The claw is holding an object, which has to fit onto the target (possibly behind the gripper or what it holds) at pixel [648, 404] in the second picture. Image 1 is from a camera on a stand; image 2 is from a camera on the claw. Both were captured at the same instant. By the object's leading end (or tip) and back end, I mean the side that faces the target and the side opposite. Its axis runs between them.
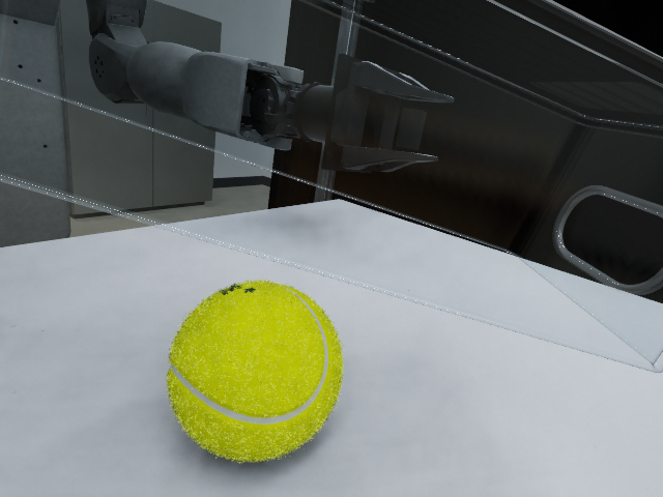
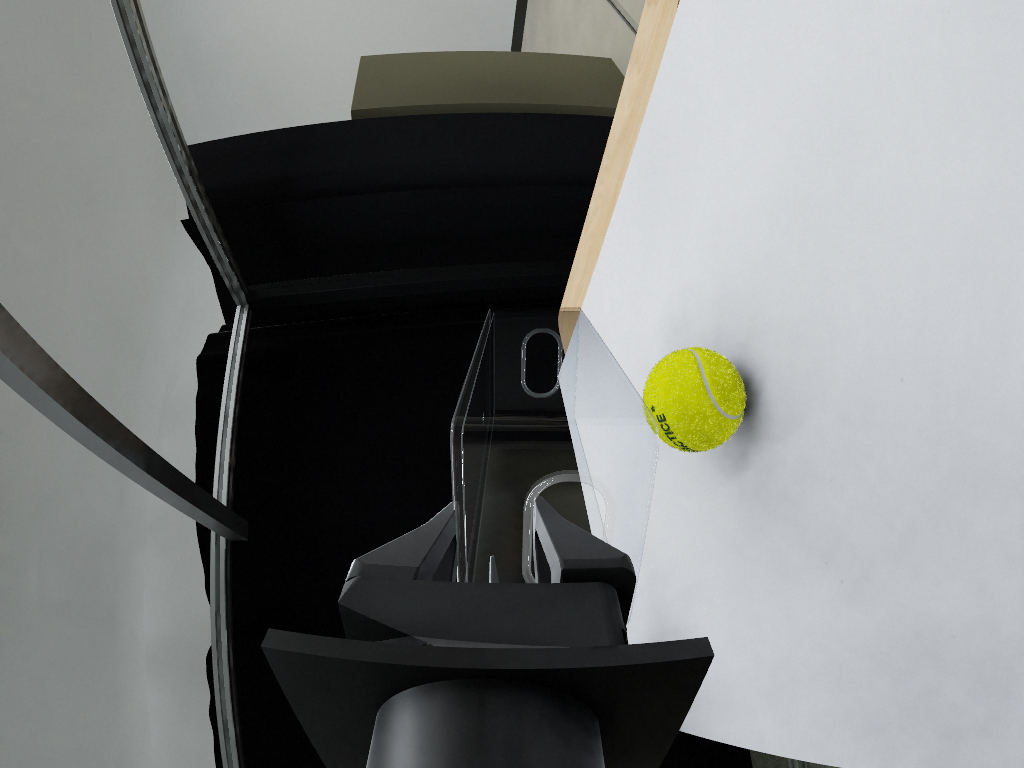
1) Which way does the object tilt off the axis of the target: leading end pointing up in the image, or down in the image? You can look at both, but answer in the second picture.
down

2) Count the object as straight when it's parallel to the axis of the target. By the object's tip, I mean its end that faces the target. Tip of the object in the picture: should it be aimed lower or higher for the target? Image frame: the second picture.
higher

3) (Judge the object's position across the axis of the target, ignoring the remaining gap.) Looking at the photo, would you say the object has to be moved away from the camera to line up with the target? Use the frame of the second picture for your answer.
No

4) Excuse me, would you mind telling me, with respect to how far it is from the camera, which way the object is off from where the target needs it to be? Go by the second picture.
Too far from the camera

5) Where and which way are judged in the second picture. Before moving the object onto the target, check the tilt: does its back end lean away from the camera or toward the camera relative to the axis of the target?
away

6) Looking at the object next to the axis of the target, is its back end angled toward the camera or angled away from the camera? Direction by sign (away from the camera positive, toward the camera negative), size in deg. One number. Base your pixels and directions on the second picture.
9
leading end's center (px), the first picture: (290, 208)
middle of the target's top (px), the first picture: (265, 292)
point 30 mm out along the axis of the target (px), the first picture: (274, 212)
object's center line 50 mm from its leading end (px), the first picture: (338, 64)
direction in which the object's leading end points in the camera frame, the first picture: [-0.35, 0.87, 0.34]
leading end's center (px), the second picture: (599, 420)
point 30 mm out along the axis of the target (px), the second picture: (602, 409)
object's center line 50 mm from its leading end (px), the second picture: (516, 419)
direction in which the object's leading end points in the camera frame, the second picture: [1.00, 0.02, -0.01]
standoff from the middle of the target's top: 30.0 mm
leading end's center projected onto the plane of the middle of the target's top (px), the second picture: (644, 415)
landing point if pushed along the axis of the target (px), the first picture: (280, 282)

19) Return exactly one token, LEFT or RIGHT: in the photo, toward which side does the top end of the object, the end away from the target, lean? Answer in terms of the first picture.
RIGHT

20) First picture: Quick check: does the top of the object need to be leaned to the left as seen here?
Yes.

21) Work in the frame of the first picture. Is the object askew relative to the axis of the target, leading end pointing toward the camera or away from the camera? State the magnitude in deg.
away, 2°

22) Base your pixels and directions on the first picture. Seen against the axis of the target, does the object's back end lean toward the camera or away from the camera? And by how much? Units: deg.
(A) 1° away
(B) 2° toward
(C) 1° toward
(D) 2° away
B
